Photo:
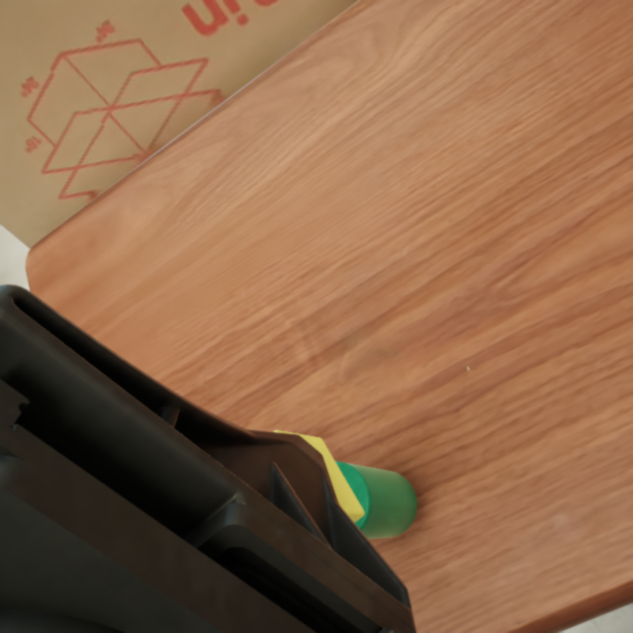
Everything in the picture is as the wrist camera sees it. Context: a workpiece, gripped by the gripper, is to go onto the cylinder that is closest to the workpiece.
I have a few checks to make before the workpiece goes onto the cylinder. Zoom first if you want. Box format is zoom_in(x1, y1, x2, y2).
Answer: zoom_in(240, 410, 430, 600)
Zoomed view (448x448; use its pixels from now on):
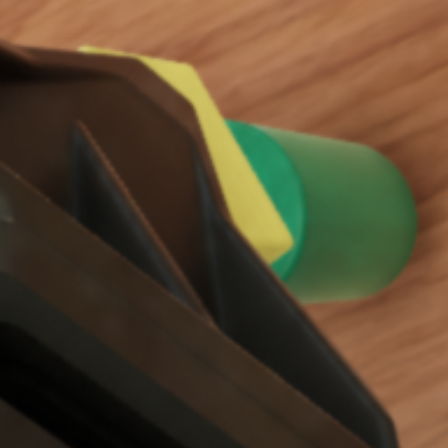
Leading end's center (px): (171, 208)
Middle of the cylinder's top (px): (217, 214)
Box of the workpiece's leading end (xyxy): [56, 61, 300, 360]
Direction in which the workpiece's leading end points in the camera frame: [0.51, 0.24, 0.83]
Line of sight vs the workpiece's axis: 31.1°
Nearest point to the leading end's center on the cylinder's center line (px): (153, 212)
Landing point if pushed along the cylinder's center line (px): (234, 210)
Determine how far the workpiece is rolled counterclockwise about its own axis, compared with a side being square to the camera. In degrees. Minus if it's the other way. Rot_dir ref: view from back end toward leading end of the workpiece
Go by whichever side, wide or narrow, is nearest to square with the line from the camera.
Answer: 32.4
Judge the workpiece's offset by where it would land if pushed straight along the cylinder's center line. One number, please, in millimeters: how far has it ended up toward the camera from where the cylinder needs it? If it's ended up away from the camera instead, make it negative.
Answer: +2.9 mm
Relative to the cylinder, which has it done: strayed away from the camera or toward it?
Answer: toward
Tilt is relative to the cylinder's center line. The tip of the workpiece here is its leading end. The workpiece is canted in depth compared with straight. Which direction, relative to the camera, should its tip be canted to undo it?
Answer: Away from the camera
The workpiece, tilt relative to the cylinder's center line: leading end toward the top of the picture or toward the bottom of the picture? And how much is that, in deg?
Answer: 1.4° up
